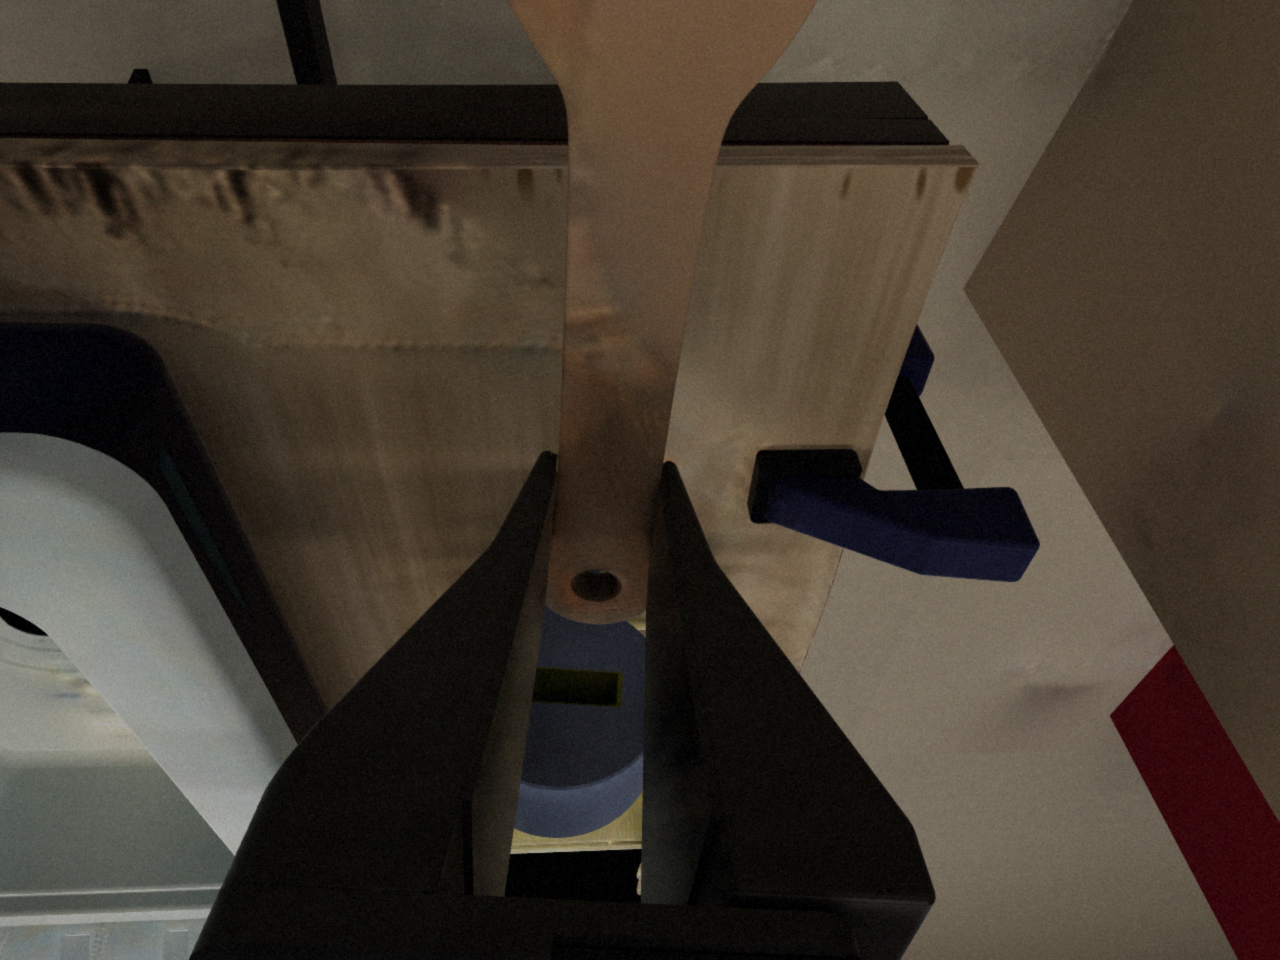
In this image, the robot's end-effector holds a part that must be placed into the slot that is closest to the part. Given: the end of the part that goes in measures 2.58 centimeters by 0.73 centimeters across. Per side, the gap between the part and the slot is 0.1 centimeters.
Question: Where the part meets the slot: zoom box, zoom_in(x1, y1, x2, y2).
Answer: zoom_in(330, 170, 960, 800)
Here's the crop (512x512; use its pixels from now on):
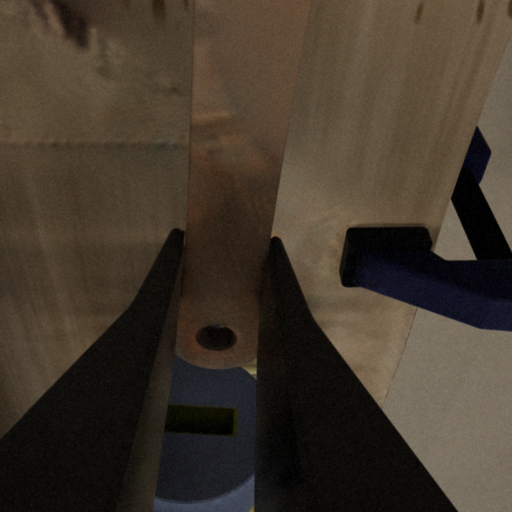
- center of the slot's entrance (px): (189, 419)
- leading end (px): (214, 358)
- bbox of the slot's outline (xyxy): [143, 403, 234, 435]
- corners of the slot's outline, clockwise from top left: (147, 403), (234, 409), (233, 435), (143, 429)
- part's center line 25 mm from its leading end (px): (221, 294)
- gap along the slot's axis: 41.7 mm
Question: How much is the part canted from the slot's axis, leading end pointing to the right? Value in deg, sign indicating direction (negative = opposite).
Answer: -1
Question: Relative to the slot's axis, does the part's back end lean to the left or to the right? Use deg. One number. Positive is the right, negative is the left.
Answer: 1
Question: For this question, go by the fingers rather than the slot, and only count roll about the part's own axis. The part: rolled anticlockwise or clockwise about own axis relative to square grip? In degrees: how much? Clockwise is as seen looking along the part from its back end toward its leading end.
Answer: 0°
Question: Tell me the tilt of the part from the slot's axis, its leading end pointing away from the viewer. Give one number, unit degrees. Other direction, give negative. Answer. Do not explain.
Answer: -1
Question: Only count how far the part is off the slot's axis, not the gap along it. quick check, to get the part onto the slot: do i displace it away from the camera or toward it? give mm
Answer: away from the camera, 6.5 mm
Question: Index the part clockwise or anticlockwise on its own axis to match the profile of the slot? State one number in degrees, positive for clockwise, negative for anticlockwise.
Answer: 0
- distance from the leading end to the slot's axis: 8.8 mm
